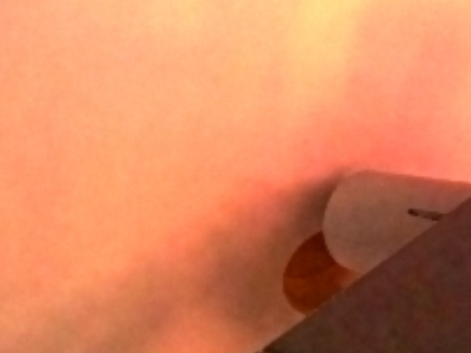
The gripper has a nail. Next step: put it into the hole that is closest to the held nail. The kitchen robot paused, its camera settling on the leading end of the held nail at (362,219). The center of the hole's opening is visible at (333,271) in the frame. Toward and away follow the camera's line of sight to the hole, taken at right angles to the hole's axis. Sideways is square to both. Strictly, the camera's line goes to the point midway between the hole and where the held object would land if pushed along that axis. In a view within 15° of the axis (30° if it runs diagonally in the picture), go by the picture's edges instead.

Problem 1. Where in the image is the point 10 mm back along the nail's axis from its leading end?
(408,229)
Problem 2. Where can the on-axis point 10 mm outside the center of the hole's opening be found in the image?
(356,306)
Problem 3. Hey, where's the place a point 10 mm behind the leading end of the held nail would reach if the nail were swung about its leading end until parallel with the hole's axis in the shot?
(389,254)
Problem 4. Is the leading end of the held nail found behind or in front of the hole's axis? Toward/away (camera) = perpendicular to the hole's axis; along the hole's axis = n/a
in front
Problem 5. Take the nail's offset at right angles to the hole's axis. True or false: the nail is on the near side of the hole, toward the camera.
True
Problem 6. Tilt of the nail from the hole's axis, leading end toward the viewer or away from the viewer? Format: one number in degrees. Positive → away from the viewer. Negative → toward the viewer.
+5
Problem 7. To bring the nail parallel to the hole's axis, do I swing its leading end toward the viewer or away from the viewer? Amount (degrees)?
toward, 5°
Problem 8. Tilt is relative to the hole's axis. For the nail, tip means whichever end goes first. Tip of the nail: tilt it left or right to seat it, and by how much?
Right by 23°
